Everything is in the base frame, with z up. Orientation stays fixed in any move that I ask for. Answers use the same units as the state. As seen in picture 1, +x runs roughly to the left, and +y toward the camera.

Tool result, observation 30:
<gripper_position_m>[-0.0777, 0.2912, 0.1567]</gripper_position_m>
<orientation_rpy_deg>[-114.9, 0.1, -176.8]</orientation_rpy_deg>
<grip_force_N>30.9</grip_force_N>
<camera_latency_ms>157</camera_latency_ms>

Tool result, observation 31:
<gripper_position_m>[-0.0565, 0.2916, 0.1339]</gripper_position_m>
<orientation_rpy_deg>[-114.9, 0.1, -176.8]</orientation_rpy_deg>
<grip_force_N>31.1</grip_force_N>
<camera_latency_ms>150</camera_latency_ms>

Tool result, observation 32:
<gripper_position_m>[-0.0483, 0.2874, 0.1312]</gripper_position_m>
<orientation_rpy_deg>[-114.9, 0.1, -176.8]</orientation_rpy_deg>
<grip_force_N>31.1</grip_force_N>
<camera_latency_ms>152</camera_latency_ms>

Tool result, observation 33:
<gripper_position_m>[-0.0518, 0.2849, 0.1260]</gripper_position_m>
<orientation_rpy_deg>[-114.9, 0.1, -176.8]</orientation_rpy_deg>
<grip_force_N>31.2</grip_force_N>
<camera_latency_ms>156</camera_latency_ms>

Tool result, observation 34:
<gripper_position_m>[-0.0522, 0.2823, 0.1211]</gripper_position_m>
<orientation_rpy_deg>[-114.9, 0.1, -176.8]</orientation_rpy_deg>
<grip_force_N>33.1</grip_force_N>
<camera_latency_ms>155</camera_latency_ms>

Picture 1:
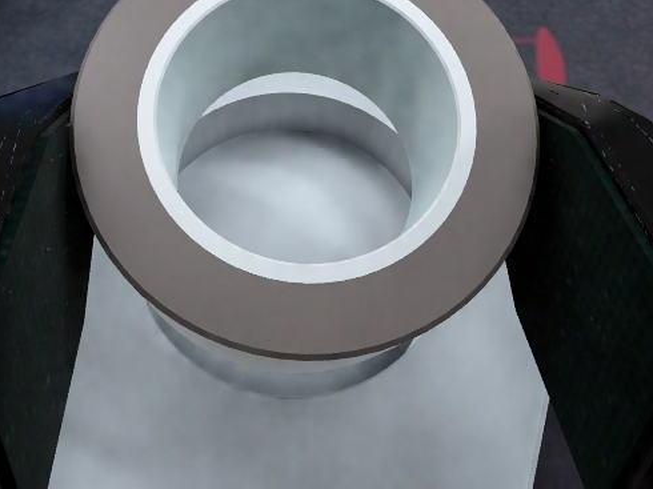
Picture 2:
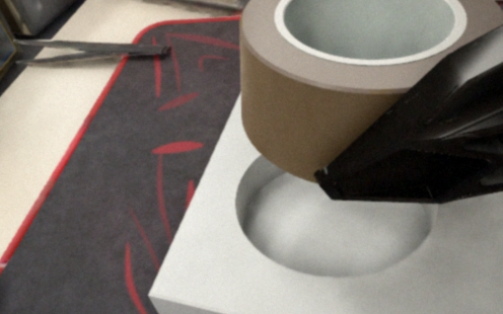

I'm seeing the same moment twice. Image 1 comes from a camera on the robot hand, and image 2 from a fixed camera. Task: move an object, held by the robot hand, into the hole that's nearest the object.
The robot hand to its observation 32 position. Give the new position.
[-0.0483, 0.2874, 0.1312]
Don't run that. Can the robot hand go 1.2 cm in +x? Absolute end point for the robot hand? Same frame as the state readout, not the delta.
[-0.0402, 0.2823, 0.1211]
